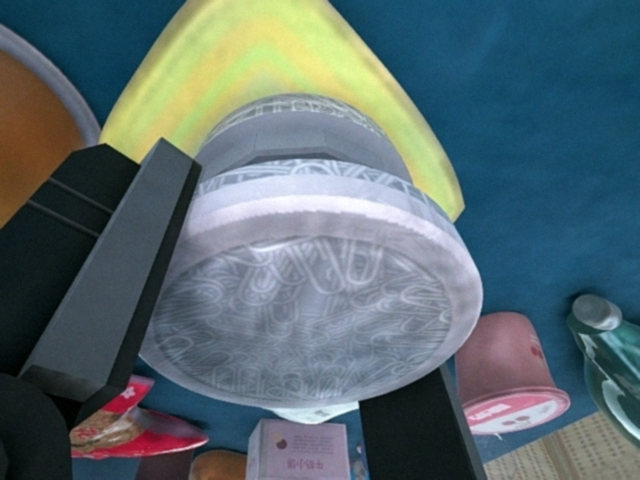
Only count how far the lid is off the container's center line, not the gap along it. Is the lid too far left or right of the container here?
right

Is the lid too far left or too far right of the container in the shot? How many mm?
Right, 0.8 mm

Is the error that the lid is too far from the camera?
No
